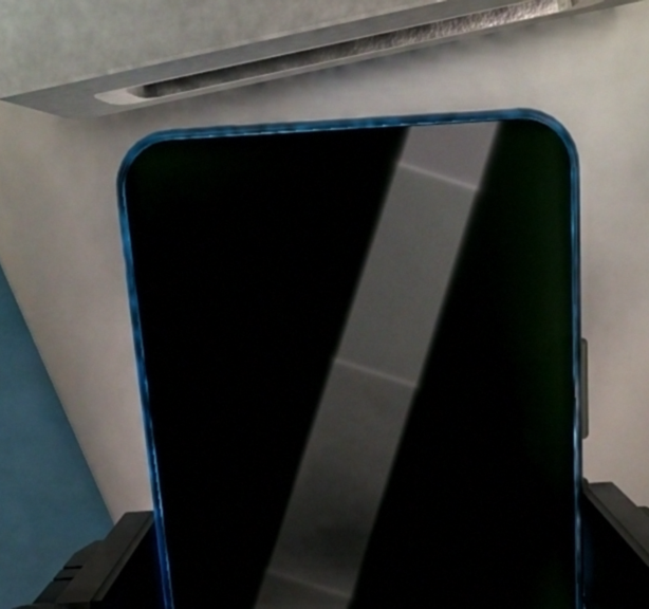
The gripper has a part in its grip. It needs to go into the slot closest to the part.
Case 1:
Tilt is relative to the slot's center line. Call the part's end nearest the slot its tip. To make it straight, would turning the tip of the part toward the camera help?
No
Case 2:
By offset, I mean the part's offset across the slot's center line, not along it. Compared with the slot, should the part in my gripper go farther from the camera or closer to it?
It should go farther from the camera.
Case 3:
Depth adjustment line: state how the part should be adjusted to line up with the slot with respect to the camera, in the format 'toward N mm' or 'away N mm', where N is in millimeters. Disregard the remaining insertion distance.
away 6 mm
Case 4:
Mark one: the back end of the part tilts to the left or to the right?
left
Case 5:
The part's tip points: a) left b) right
b
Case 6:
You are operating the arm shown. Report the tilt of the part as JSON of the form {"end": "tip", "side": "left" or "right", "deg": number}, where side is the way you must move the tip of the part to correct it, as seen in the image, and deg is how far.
{"end": "tip", "side": "left", "deg": 6.9}
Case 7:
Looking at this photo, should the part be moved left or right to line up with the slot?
It should be moved right.
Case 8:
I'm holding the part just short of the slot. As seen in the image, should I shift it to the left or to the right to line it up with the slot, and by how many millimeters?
To the right, 3 mm
